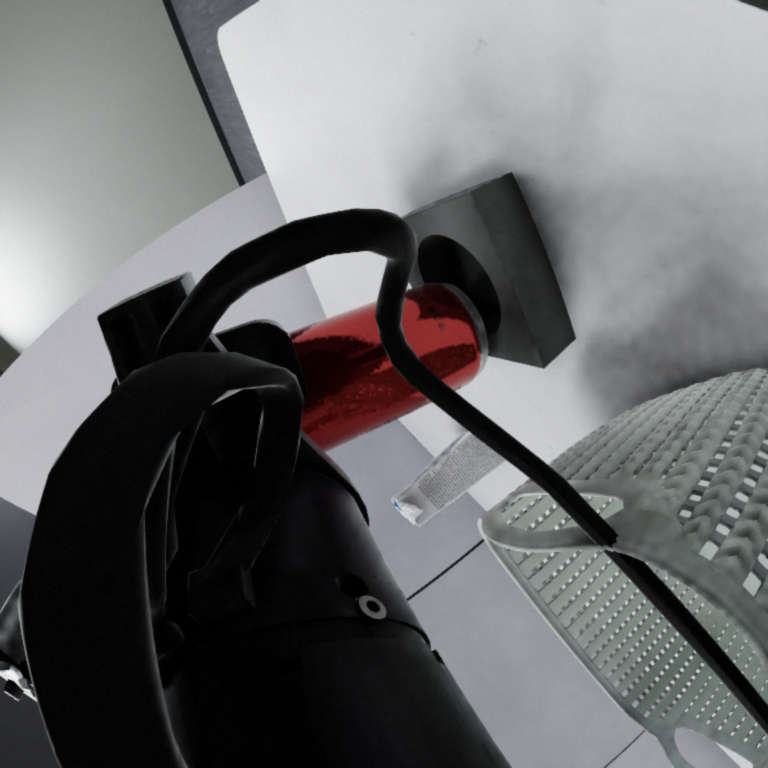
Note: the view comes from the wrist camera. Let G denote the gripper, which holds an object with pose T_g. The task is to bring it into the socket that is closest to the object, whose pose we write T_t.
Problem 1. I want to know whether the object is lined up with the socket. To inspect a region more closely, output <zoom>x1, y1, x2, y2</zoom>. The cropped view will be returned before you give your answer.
<zoom>180, 110, 560, 490</zoom>
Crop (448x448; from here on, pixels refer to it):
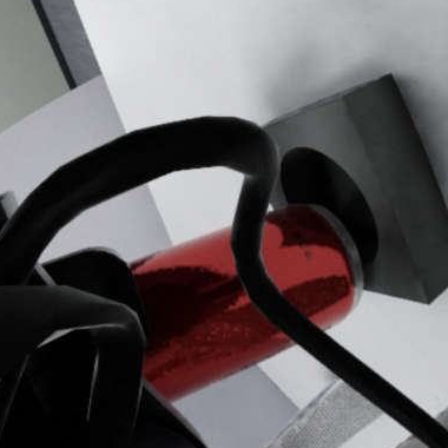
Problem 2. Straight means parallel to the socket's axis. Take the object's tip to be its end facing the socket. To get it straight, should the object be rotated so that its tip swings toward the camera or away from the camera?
Toward the camera
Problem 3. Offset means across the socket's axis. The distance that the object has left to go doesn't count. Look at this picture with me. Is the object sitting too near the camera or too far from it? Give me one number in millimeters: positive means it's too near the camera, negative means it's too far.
-13.3 mm
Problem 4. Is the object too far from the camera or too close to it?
Too far from the camera, by 13.3 mm.
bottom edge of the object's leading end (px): (350, 312)
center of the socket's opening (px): (325, 210)
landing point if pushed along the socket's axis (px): (337, 251)
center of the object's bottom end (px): (326, 259)
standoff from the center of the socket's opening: 7.1 mm
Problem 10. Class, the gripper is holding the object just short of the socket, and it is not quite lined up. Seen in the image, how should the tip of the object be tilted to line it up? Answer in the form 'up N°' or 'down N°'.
up 12.0°
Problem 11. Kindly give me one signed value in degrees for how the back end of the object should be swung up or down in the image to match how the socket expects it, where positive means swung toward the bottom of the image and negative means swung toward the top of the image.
+12.0°
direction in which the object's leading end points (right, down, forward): [0.87, -0.38, 0.31]
